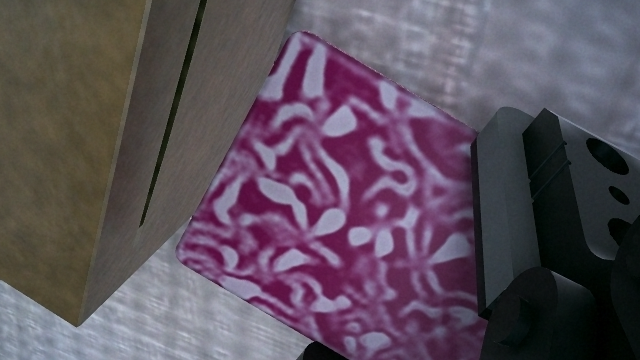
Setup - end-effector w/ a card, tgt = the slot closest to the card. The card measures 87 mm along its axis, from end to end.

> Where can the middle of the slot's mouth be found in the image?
(177, 99)

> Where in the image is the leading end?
(225, 154)

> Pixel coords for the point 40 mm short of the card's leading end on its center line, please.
(426, 272)

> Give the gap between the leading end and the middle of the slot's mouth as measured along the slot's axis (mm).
9.9 mm

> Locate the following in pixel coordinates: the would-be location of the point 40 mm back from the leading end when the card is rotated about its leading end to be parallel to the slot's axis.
(434, 275)

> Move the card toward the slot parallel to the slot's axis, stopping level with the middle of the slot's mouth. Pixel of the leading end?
(176, 126)

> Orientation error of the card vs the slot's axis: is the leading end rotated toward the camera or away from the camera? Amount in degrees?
Toward, 11.6 deg

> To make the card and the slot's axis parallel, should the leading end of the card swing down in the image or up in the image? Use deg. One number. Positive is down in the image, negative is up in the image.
0.5

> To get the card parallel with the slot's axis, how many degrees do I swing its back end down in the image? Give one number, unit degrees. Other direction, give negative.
-0.5

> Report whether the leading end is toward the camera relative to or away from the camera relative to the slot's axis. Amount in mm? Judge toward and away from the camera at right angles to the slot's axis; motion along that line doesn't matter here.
Away, 6.6 mm

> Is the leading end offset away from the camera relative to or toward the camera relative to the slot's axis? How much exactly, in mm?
Away, 6.6 mm

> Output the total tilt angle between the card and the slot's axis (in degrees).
11.6 deg
